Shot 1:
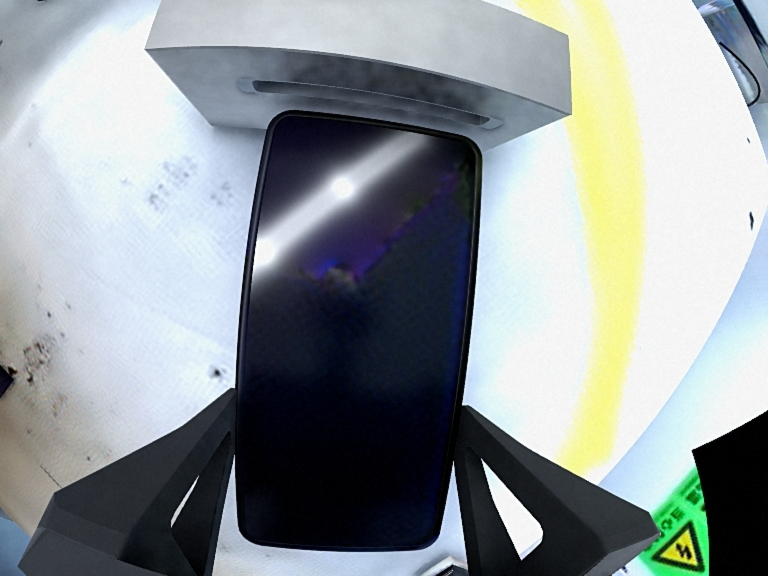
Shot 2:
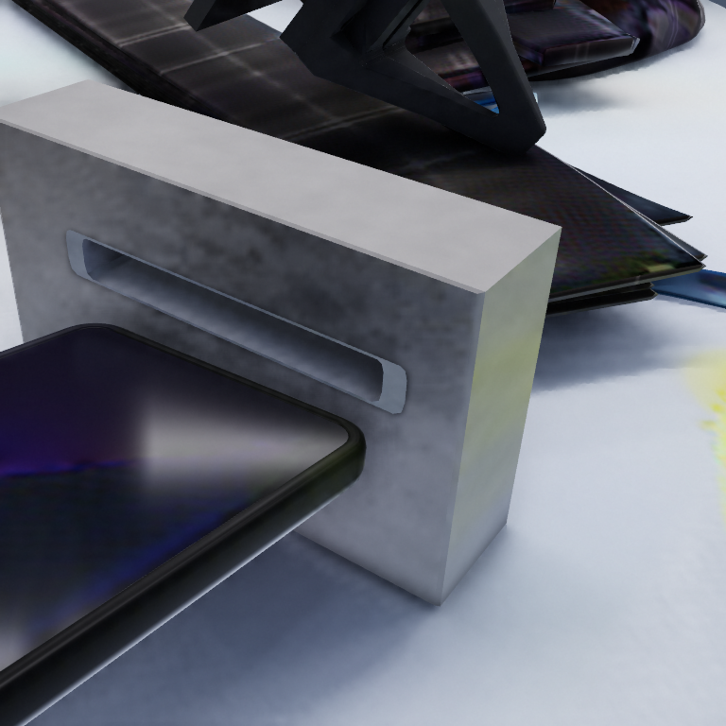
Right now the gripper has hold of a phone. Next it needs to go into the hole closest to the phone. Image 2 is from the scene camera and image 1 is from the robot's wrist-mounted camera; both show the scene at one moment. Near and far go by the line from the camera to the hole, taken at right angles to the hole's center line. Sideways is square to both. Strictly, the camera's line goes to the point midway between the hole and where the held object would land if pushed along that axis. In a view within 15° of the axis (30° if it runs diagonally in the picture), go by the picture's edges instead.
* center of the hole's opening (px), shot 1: (374, 99)
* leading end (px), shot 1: (379, 123)
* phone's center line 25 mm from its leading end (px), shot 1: (371, 187)
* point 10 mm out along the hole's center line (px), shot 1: (371, 127)
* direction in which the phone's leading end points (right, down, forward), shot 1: [0.10, -0.99, 0.03]
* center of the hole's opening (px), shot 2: (220, 314)
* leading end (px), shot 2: (227, 385)
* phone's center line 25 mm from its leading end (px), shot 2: (138, 429)
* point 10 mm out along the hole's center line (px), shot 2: (186, 335)
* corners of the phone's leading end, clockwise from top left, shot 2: (110, 318), (367, 423), (364, 461), (111, 353)
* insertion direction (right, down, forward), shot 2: [0.55, -0.45, 0.70]
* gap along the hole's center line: 3 mm
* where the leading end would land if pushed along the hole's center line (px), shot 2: (238, 377)
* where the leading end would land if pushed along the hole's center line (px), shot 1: (380, 114)
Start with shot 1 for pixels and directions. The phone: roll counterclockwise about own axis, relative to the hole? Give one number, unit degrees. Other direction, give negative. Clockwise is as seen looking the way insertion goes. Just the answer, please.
3
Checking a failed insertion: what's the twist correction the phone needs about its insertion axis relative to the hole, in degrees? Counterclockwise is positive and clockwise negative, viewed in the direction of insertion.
-3°
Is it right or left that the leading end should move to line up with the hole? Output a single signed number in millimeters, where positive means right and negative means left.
-3
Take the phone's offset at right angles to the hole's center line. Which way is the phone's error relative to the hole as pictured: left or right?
Right
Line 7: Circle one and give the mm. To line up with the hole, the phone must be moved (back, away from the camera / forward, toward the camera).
Forward, toward the camera, 14 mm
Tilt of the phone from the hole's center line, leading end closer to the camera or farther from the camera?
farther
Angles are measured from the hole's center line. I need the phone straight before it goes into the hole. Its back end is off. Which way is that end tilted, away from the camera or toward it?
Toward the camera.
